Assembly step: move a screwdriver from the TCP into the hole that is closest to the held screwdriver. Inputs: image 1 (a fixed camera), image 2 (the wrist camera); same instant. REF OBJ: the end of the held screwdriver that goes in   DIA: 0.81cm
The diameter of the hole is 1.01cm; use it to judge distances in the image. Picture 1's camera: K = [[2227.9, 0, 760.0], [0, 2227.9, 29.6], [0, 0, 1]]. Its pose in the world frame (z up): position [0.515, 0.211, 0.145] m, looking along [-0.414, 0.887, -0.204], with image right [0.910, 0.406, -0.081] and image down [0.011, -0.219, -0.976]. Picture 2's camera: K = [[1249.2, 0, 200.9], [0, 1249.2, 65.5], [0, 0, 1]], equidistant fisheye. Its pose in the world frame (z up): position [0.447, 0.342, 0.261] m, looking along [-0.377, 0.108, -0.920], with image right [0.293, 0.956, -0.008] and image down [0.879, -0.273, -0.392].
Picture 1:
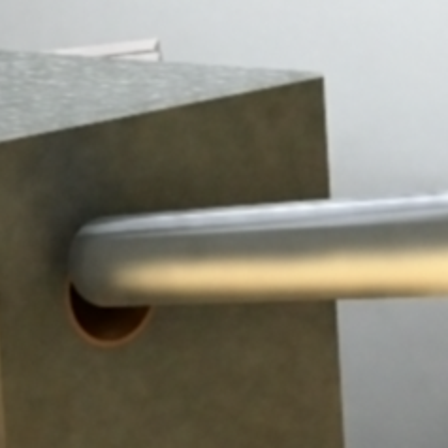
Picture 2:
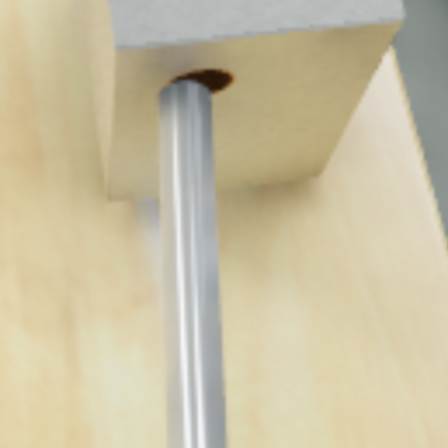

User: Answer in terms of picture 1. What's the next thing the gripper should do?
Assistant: Tilt the screwdriver's rear end 6° down in the image and 10° away from the camera, pivoting on its leading end. Move the screwdriver 2.0 mm down in the image and 3.8 mm away from the camera. Then guide it straight in.
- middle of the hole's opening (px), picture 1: x=113, y=285
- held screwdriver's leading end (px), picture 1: x=104, y=261
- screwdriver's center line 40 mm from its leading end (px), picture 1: x=392, y=244
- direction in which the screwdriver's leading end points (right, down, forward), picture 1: [-0.75, 0.10, 0.66]
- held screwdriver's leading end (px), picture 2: x=184, y=92
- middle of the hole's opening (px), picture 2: x=200, y=83
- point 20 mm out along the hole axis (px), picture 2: x=221, y=209
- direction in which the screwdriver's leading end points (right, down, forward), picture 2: [-0.03, -0.84, 0.54]
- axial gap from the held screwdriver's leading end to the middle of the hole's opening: 2.4 mm
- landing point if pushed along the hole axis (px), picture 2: x=182, y=77
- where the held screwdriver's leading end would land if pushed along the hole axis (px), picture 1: x=85, y=259
